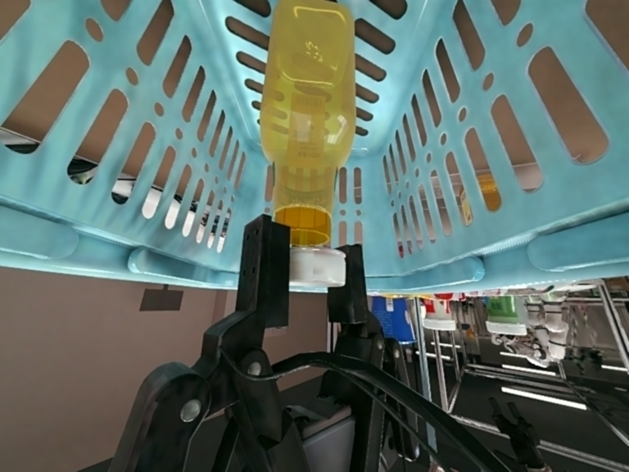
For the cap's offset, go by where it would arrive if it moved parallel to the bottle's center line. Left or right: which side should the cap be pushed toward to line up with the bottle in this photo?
left
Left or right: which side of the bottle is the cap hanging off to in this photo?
right
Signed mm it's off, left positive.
-5.9 mm
